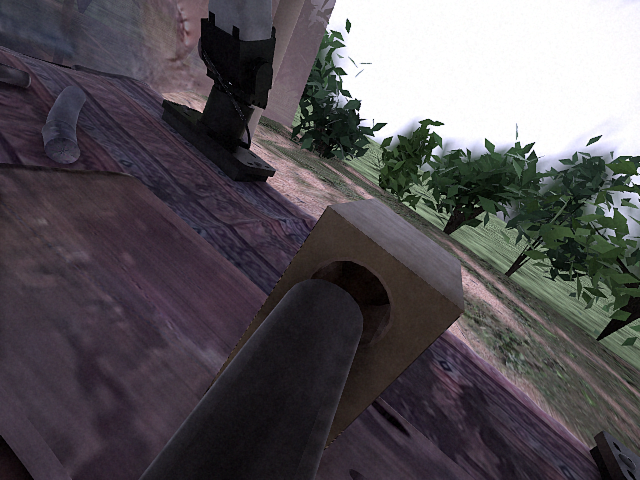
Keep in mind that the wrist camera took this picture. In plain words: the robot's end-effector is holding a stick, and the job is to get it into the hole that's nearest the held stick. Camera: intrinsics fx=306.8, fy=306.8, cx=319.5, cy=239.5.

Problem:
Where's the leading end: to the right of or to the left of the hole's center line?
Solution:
Left
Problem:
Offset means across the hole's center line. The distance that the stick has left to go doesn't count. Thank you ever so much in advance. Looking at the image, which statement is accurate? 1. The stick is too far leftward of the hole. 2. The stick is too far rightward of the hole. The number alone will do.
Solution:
1
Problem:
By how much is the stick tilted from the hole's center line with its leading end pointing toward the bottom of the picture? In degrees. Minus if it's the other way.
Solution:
-12
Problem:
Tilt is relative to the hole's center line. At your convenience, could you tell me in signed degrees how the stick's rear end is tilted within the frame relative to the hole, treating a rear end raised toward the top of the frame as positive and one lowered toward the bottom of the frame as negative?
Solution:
-12°
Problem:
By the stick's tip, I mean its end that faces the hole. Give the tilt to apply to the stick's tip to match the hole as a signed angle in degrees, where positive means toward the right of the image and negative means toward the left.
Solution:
+4°
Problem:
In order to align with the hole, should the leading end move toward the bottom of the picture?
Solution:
No
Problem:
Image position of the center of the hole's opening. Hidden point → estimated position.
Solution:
(346, 303)
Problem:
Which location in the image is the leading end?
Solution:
(321, 315)
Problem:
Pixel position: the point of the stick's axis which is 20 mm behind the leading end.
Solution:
(293, 369)
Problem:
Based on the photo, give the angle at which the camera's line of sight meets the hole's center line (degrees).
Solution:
28
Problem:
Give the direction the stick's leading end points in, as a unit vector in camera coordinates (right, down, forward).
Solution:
[0.31, -0.37, 0.88]
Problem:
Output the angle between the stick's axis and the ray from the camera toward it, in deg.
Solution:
40
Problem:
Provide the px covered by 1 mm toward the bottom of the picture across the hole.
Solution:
3.4
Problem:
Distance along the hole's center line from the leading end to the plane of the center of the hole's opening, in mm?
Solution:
5.2 mm
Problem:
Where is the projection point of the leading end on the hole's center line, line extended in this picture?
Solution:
(339, 310)
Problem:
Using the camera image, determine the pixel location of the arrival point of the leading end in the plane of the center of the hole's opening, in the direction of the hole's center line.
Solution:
(328, 309)
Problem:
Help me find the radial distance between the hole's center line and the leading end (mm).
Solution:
5.8
